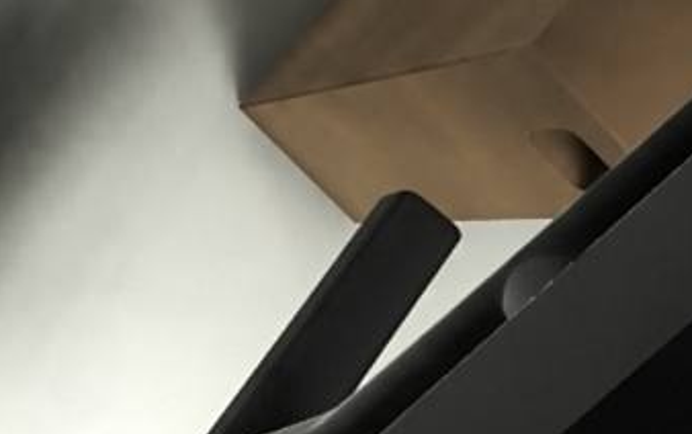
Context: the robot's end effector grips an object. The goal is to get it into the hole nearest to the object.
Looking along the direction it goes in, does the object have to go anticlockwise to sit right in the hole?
No

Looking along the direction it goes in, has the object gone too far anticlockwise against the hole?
Yes

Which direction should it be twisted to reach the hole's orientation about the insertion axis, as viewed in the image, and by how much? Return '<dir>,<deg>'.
clockwise,7

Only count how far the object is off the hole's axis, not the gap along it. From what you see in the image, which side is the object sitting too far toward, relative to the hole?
The left

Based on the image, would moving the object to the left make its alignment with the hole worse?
Yes

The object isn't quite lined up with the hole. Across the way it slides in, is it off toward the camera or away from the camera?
away

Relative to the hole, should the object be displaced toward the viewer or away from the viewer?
Toward the viewer

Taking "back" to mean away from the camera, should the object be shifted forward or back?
forward

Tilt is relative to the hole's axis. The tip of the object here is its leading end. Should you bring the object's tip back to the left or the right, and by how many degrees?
The right, 3°

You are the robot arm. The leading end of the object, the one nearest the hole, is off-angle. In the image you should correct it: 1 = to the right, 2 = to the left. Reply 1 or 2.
1

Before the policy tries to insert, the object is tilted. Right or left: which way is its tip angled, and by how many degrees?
Left, 3 degrees
